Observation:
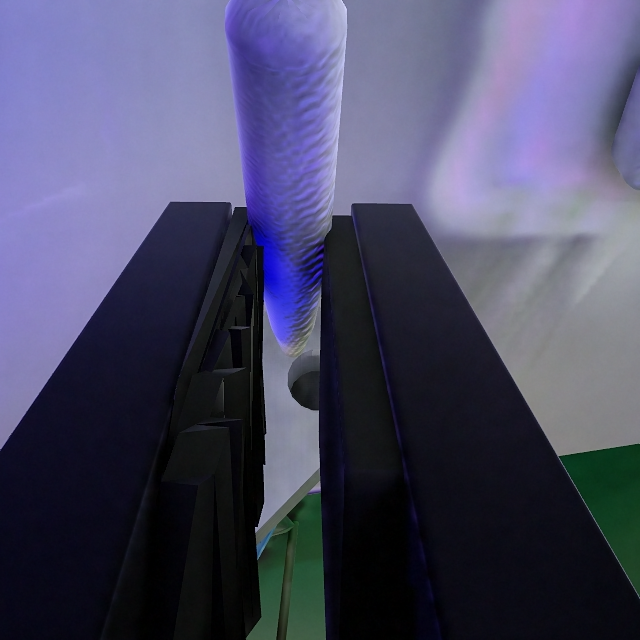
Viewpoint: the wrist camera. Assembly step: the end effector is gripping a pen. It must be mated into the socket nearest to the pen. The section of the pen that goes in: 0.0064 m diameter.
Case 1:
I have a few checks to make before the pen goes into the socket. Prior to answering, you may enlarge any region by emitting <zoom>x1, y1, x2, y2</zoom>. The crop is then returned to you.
<zoom>170, 250, 410, 490</zoom>
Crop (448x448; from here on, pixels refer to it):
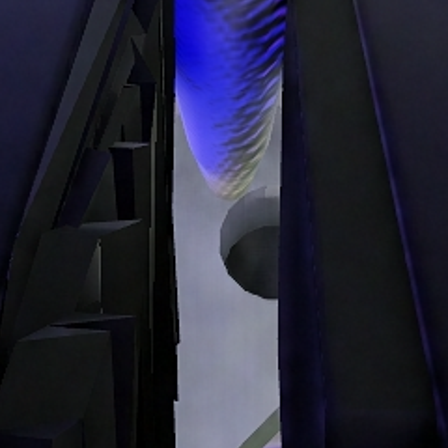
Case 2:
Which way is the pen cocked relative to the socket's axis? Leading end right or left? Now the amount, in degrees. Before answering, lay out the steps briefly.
Leading end at (229, 183)
20 mm back along its center line: (228, 68)
If it were straight, that would be at (225, 107)
The difference has a component of 2.0 px right
At about 16.16 px/mm, that's 2.0 / 16.16 = 0.1 mm
Its tail end leans asin(0.1 / 20) = 0° that way
Final answer: 0°
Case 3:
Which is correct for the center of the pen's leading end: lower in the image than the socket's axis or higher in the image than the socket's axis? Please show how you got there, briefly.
Leading end at (229, 183), socket at (277, 241)
Gap along the axis ≈ 3.8 mm
Pushed straight in, it lands at (230, 194)
Its miss has a component of 47.1 px toward the top of the picture
Scale that way ≈ 12.64 px/mm
Offset = 47.1 / 12.64 = 3.7 mm
Final answer: Higher
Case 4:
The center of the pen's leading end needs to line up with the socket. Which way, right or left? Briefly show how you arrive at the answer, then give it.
Leading end at (229, 183), socket at (277, 241)
Gap along the axis ≈ 3.8 mm
Pushed straight in, it lands at (230, 194)
Its miss has a component of 47.8 px left
Scale that way ≈ 12.9 px/mm
Offset = 47.8 / 12.9 = 3.7 mm
Final answer: Right
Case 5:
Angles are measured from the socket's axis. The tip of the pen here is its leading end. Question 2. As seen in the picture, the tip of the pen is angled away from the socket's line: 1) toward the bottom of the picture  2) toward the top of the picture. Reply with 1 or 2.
1
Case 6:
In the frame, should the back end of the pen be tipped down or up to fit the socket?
down
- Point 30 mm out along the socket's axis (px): (288, 140)
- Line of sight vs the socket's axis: 11°
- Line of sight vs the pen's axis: 21°
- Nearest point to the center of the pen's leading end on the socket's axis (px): (278, 232)
